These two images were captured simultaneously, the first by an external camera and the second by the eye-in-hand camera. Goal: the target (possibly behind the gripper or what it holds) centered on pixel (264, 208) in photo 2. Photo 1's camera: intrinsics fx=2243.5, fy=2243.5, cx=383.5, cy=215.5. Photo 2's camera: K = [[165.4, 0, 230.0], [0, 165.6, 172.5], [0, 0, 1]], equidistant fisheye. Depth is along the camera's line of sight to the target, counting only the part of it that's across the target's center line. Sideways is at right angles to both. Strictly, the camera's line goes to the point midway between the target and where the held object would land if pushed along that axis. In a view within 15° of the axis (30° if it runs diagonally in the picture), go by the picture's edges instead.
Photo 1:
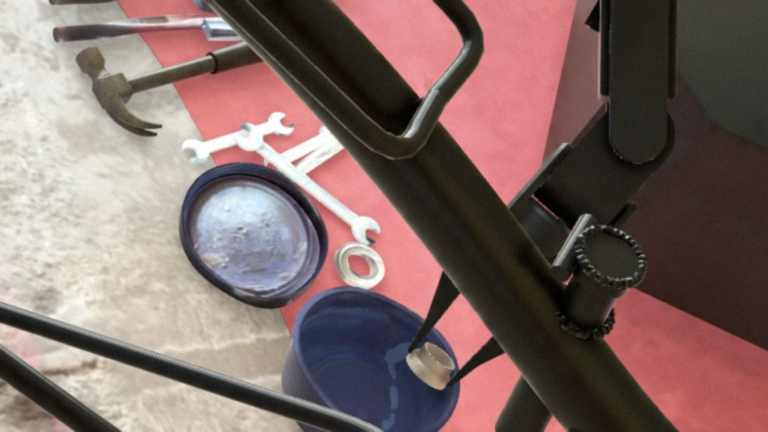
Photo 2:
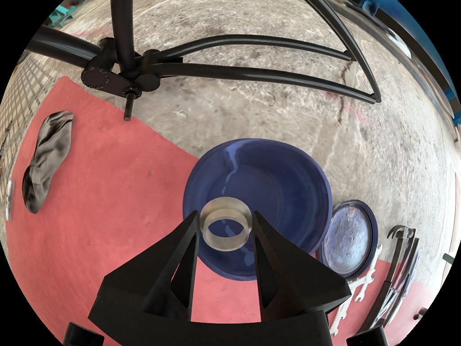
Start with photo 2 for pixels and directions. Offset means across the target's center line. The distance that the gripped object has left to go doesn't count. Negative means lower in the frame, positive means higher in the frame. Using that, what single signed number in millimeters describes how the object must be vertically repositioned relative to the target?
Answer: +7.2 mm

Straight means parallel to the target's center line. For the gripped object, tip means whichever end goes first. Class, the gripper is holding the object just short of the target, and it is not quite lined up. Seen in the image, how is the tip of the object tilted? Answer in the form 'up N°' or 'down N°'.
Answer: up 30°

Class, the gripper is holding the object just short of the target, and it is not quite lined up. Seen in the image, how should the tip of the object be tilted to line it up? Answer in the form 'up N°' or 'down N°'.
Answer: down 30°

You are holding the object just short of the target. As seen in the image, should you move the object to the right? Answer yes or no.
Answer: Yes

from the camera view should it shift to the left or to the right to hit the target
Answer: to the right
